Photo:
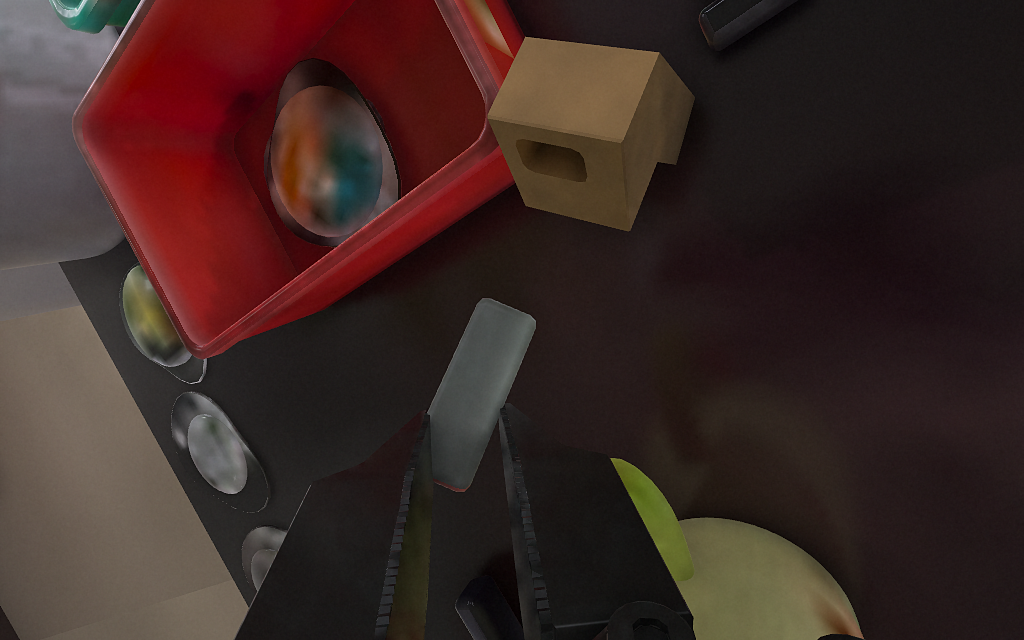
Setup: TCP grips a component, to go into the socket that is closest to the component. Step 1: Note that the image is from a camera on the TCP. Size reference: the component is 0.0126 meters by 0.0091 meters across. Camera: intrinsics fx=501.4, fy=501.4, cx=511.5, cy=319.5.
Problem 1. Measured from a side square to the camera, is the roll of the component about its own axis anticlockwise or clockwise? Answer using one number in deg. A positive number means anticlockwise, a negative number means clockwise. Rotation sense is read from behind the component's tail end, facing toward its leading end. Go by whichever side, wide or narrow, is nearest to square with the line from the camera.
3
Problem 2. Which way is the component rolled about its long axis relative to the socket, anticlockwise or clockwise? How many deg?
Clockwise, 19°
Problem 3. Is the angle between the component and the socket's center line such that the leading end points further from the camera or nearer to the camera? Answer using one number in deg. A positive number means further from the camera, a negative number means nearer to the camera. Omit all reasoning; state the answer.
4
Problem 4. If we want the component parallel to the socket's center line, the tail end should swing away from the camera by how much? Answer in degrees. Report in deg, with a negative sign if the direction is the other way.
4
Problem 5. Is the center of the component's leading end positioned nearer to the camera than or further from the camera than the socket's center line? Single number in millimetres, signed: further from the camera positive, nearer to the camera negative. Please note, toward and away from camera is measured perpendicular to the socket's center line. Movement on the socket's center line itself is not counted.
8
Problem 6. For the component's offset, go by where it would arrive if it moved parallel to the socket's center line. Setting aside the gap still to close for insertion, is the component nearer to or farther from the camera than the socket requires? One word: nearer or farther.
farther
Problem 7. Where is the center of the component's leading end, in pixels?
(509, 310)
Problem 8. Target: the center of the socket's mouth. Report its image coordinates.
(551, 161)
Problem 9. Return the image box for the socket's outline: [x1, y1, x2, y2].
[515, 139, 587, 182]
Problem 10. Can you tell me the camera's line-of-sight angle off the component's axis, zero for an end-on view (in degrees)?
73°
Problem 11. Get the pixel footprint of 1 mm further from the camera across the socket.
2.6
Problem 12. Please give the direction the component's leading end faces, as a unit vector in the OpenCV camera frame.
[0.38, -0.88, 0.28]
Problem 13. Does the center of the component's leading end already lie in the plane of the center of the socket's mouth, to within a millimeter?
No
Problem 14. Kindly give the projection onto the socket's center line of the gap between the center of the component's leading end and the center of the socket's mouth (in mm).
30 mm
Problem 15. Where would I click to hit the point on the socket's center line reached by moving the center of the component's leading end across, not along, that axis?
(492, 293)
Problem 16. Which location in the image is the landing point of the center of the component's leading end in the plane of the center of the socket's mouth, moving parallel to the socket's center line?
(563, 186)
